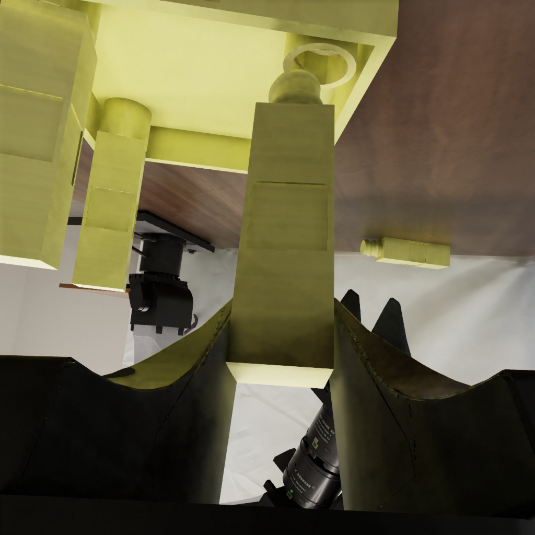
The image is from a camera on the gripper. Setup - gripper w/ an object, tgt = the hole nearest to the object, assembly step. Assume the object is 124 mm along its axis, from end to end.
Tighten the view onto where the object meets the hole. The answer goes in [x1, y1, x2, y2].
[150, 0, 450, 300]
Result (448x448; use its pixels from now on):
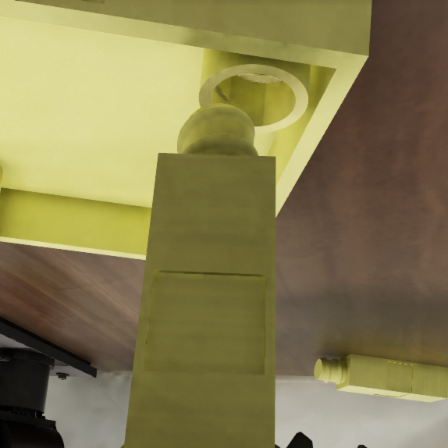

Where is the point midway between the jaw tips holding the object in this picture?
(199, 438)

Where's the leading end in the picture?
(219, 131)

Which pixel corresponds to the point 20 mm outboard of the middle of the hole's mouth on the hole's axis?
(247, 164)

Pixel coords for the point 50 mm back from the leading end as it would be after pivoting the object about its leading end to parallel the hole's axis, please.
(203, 296)

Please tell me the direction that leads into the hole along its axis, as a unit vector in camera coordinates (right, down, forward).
[0.10, -0.98, 0.15]

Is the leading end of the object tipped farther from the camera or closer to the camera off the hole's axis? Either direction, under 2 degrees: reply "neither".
farther

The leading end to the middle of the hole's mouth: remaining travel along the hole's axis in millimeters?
10 mm

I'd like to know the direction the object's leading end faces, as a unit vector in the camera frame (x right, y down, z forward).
[0.07, -0.90, 0.44]

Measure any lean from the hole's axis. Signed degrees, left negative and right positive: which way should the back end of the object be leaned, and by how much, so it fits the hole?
-2°

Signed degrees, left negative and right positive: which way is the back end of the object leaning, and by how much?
+2°

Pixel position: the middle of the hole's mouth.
(252, 101)

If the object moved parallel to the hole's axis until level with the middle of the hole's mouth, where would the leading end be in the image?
(222, 99)

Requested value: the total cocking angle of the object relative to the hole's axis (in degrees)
17 degrees
